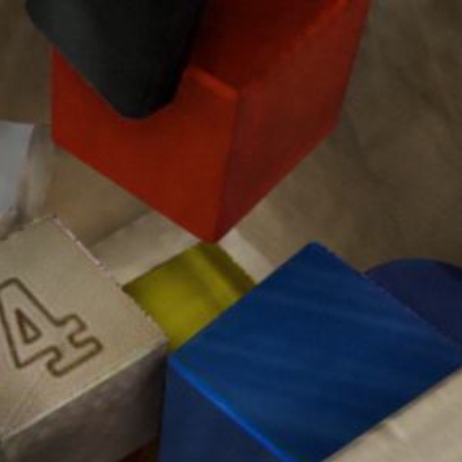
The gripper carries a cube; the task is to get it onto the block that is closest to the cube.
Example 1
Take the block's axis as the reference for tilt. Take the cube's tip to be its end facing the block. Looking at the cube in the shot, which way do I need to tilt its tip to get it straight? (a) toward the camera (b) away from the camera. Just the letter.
a

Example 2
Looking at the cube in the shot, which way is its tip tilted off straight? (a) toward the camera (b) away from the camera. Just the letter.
b

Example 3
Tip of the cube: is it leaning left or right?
Left.

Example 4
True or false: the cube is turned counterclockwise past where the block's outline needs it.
True

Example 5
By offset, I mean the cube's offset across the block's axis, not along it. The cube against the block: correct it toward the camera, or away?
away

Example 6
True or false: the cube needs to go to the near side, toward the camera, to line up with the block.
False

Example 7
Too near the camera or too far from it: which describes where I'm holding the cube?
Too near the camera.

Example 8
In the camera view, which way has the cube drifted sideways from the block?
To the left

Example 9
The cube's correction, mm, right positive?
3.6 mm

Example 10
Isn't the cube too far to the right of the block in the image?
No
